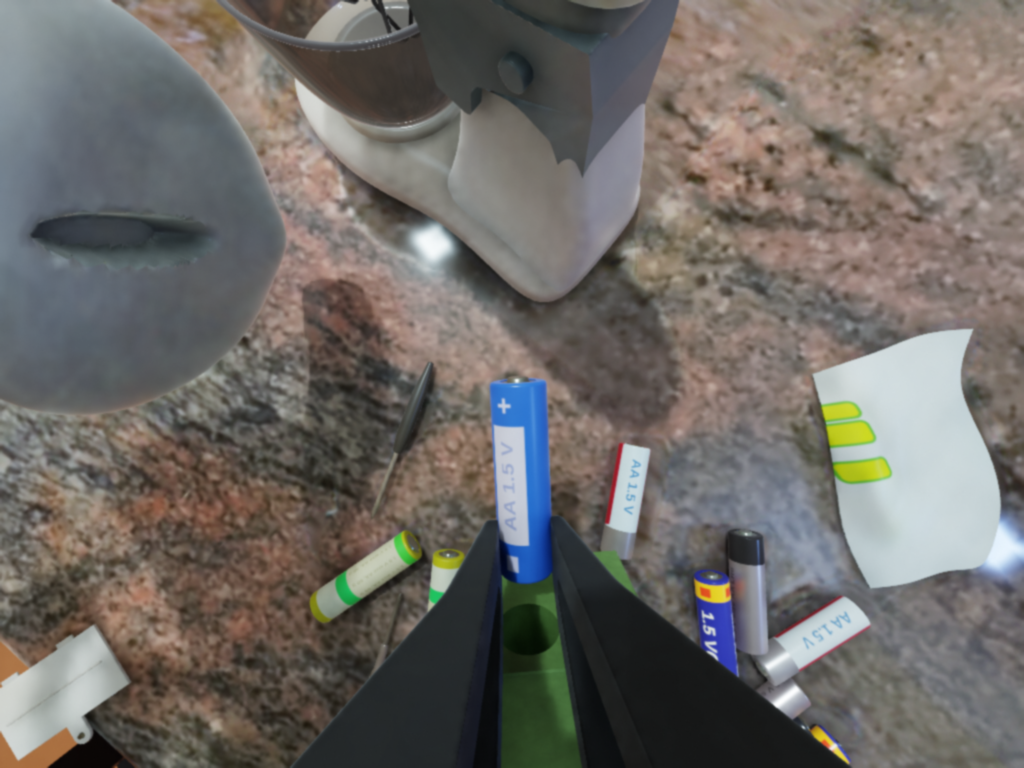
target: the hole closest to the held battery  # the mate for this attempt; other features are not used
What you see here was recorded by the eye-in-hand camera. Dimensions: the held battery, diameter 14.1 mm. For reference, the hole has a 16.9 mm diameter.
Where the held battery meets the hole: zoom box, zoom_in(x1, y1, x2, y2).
zoom_in(350, 320, 790, 760)
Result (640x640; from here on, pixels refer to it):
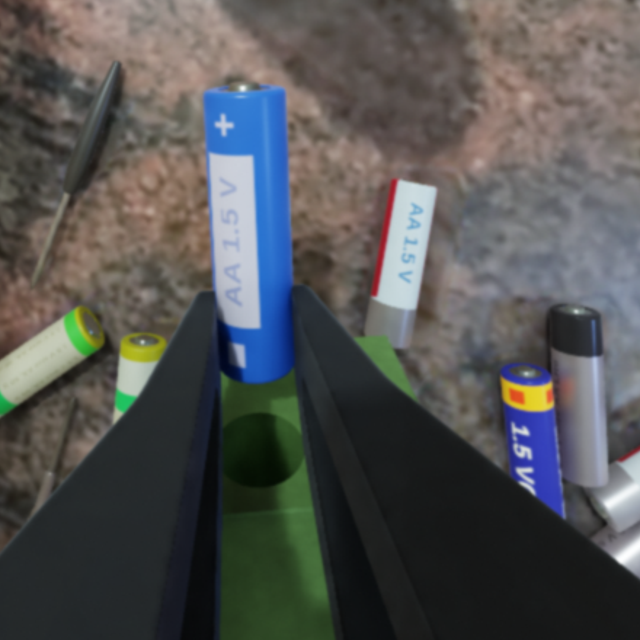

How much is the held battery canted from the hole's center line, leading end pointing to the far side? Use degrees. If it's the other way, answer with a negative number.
-7
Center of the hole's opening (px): x=259, y=447
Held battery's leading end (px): x=256, y=363
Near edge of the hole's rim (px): x=261, y=487
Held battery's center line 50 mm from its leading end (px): x=244, y=85
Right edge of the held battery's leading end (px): x=295, y=362
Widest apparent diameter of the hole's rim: 91 px
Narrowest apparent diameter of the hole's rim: 75 px
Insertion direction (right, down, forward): [0.05, 0.97, 0.23]
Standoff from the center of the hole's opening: 18.5 mm
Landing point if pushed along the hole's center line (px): x=261, y=449
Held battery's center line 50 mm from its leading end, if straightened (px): x=242, y=91
